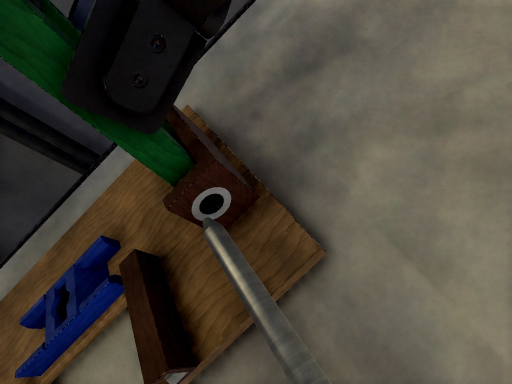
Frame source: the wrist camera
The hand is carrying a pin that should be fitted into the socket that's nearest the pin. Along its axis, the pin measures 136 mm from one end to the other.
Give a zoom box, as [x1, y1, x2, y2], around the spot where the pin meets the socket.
[130, 150, 250, 270]
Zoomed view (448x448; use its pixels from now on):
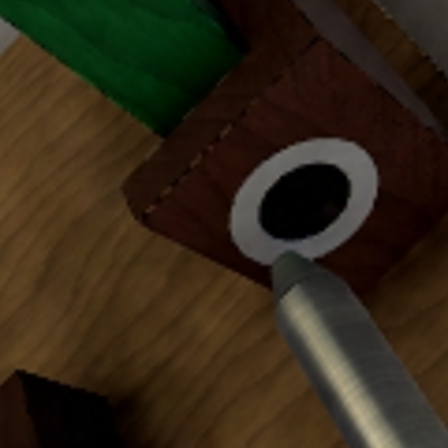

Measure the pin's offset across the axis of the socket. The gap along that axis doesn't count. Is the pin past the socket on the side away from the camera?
No

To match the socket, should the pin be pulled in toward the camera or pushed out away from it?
Pushed out

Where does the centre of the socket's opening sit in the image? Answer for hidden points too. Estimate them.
(305, 203)

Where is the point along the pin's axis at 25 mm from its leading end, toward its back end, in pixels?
(384, 418)

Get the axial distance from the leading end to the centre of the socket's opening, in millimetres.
14.0 mm

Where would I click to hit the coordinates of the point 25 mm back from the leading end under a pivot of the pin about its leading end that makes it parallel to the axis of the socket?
(380, 420)

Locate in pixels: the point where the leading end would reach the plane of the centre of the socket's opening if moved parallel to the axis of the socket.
(241, 190)
